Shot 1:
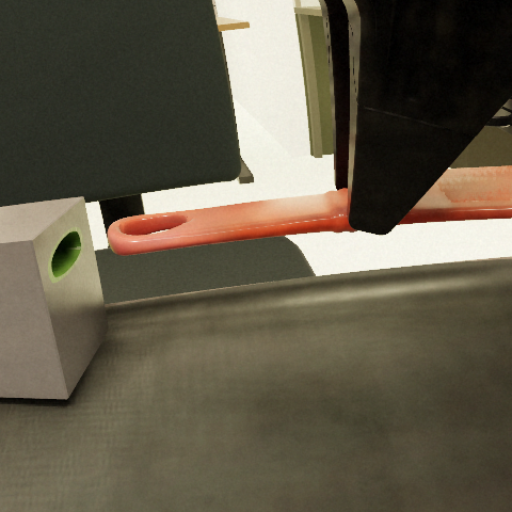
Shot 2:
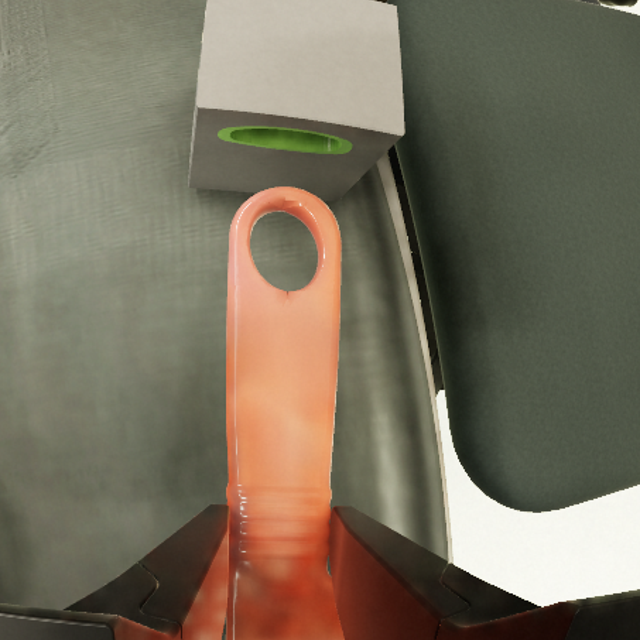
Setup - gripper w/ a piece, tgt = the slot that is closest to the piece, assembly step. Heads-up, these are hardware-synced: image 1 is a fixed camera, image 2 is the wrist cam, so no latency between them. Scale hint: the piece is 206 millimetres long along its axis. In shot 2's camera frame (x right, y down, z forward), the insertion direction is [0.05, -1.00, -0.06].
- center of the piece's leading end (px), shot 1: (109, 238)
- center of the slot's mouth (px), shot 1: (66, 253)
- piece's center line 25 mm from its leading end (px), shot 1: (192, 225)
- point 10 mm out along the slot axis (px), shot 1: (97, 250)
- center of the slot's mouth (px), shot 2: (286, 139)
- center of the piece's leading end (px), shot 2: (285, 190)
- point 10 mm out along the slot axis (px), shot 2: (285, 177)
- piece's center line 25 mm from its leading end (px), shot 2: (287, 298)
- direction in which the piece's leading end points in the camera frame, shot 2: [0.00, -1.00, 0.01]
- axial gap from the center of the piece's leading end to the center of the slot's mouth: 14.6 mm
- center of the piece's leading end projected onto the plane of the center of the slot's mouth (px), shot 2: (287, 132)
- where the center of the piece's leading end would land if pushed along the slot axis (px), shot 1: (63, 241)

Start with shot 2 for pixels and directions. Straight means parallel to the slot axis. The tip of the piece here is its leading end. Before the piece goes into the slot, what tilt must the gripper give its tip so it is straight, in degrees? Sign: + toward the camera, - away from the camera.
+4°

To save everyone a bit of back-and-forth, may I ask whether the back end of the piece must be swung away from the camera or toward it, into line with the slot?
Away

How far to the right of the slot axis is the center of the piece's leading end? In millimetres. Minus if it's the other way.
0.3

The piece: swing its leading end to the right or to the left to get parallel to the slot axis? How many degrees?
right, 3°

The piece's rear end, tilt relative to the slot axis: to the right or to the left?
right

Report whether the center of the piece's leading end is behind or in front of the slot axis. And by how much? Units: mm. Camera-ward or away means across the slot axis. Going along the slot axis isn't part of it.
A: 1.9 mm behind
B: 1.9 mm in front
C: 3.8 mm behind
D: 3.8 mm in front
D
